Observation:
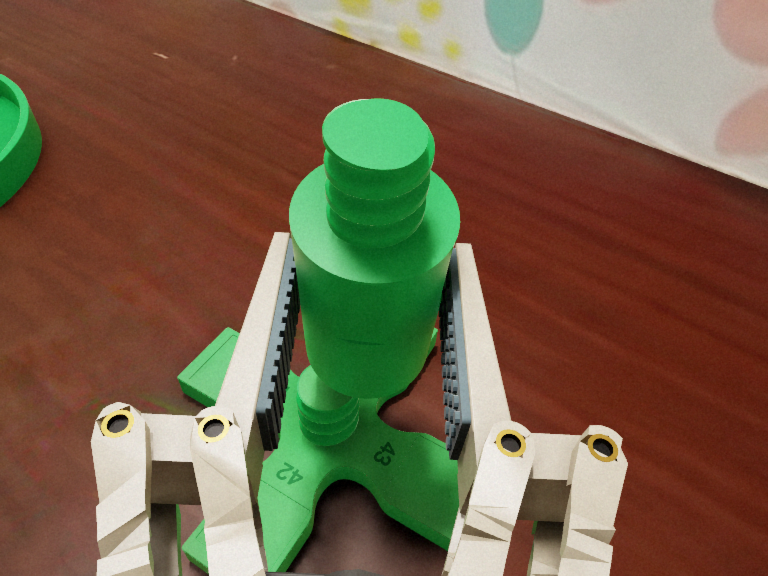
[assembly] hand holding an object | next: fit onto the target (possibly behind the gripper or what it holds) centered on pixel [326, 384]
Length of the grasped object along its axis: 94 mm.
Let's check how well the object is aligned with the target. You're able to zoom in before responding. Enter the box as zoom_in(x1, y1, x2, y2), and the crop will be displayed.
zoom_in(240, 110, 610, 480)
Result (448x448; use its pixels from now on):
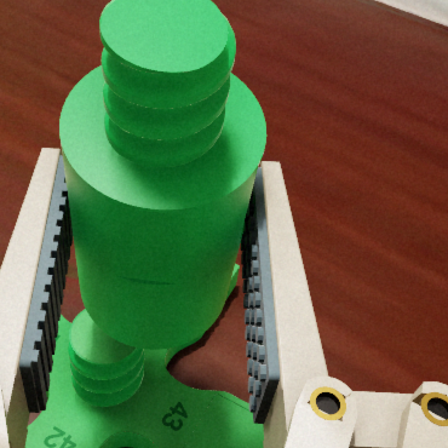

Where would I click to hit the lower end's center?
x=154, y=279

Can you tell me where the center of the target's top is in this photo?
x=104, y=332

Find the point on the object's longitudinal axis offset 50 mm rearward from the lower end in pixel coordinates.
x=160, y=174

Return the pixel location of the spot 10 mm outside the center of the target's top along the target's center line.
x=104, y=313

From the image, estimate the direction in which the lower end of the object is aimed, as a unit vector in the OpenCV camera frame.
[-0.05, 0.55, 0.83]

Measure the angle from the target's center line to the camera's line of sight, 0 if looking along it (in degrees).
33°

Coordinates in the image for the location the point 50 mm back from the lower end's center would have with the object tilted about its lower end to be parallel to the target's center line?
x=159, y=147

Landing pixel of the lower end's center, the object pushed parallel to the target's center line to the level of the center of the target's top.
x=152, y=322

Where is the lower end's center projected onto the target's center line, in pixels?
x=102, y=290

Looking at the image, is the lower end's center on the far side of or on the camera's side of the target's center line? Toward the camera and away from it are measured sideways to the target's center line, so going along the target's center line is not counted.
far side

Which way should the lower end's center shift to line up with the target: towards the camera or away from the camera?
towards

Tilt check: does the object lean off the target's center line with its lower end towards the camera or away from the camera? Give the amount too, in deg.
away, 9°
